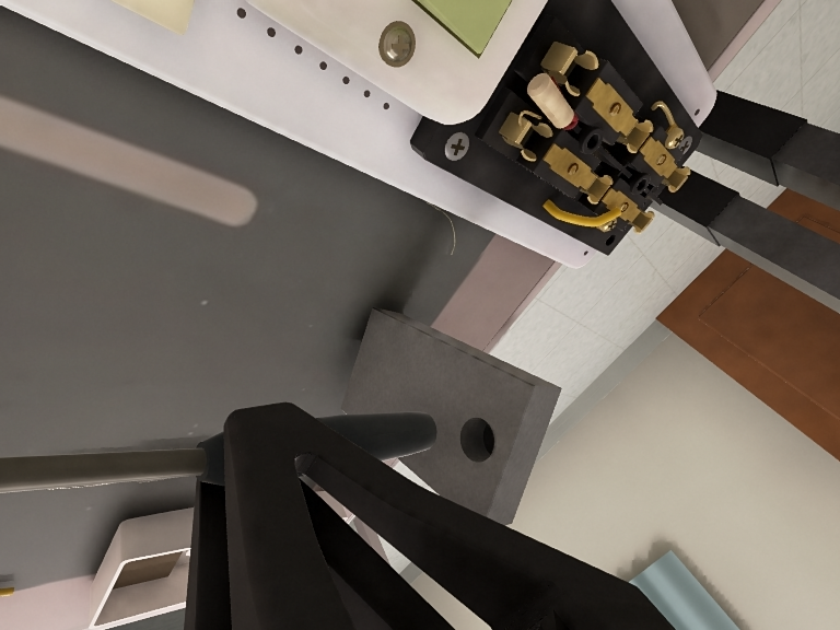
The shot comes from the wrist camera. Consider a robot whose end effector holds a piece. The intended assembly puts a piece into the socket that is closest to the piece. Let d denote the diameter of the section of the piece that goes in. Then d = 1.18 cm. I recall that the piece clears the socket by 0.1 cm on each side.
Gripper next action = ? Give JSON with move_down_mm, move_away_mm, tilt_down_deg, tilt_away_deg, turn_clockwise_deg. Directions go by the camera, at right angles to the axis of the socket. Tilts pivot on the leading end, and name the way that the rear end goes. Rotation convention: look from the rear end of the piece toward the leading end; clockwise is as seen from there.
{"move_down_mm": 3.3, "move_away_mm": -1.9, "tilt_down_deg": -3, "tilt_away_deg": 3, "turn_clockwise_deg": 0}
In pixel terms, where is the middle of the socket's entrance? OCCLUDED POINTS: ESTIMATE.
(476, 439)
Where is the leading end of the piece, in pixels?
(427, 430)
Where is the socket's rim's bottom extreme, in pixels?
(478, 462)
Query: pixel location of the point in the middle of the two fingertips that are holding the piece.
(244, 433)
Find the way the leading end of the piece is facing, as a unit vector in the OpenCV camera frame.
[0.66, 0.12, 0.74]
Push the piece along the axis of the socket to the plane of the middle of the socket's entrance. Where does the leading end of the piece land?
(471, 429)
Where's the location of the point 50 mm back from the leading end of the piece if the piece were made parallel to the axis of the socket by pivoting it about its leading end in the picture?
(265, 435)
